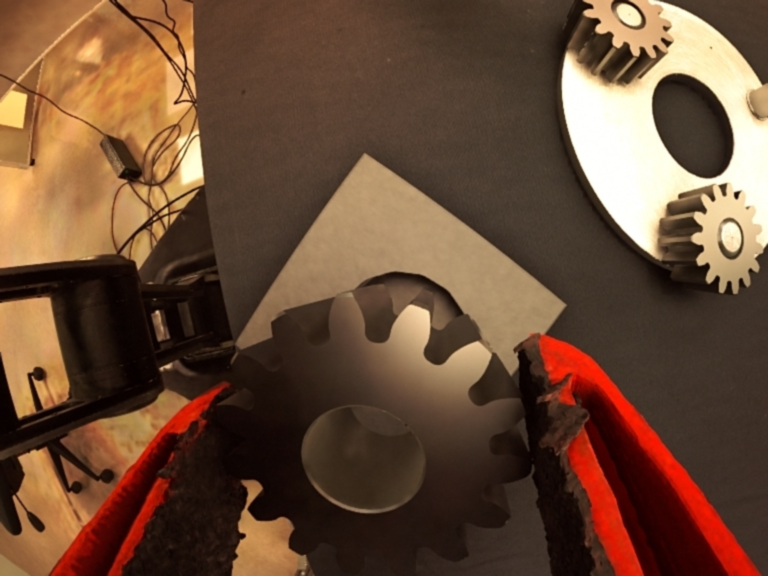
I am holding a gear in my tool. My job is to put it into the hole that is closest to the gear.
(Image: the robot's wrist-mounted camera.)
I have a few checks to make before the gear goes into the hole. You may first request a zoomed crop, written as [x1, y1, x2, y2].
[210, 156, 630, 576]
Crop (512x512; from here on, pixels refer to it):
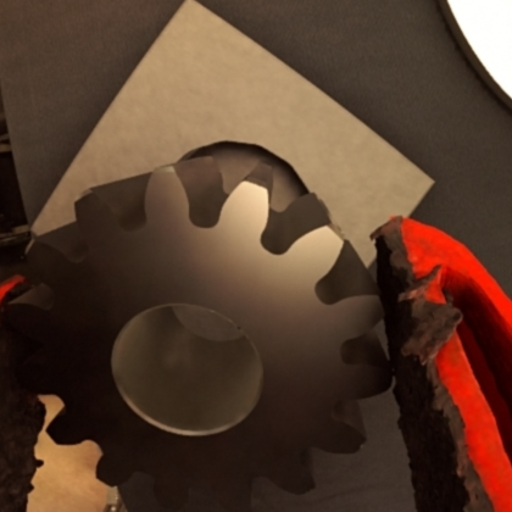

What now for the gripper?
Move the gear 5 mm to the left. Then slide it straight in.

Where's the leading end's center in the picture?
(218, 295)

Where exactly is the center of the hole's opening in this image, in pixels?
(230, 226)

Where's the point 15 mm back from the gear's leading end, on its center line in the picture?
(202, 334)

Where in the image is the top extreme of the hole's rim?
(231, 140)

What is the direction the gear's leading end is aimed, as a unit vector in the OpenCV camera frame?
[0.15, -0.05, 0.99]

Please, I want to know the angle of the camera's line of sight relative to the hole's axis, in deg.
14

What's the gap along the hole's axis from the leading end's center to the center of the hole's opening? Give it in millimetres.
Hard to tell from nearly end-on: about 55 to 69 mm. A look from the side would help.

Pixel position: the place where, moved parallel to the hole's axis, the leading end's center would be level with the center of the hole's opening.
(247, 220)
